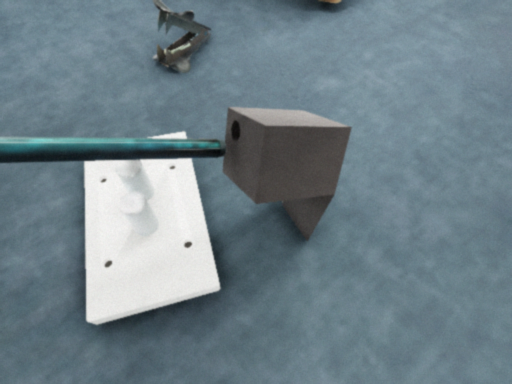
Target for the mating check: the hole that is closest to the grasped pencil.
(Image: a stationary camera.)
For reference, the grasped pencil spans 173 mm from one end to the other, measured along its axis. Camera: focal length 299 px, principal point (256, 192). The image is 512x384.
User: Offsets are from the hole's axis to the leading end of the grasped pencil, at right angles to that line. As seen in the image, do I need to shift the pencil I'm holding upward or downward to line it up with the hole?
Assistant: upward
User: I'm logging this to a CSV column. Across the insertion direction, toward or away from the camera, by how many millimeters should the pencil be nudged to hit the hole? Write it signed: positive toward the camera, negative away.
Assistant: 4.2
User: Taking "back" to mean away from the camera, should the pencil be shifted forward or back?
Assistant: forward
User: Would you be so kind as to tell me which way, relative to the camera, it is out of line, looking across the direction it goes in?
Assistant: Away from the camera
